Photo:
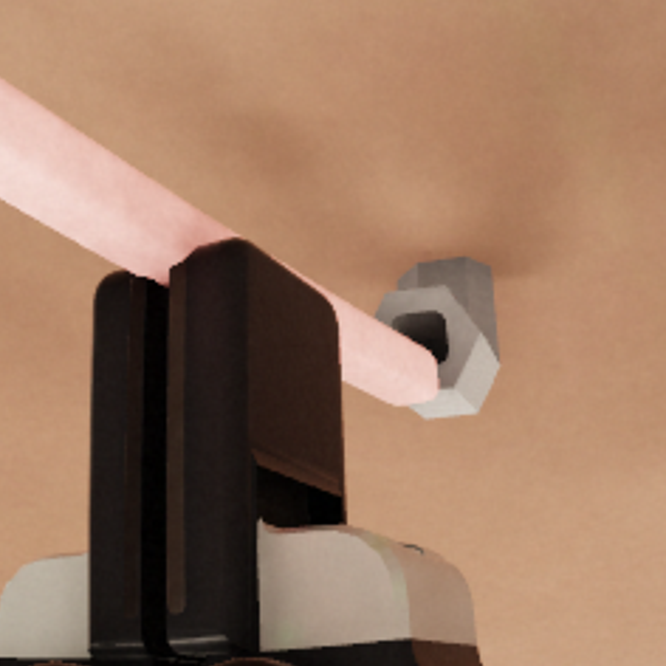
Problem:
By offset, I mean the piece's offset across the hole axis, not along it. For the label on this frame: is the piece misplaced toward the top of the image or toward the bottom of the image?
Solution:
Bottom
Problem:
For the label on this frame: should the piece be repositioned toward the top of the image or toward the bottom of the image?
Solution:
Top
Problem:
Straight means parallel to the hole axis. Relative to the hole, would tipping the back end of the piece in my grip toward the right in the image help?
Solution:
Yes
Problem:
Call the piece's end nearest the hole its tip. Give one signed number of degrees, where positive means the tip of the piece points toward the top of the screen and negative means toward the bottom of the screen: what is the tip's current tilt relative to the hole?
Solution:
-5
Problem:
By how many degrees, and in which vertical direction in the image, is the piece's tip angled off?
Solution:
5° down
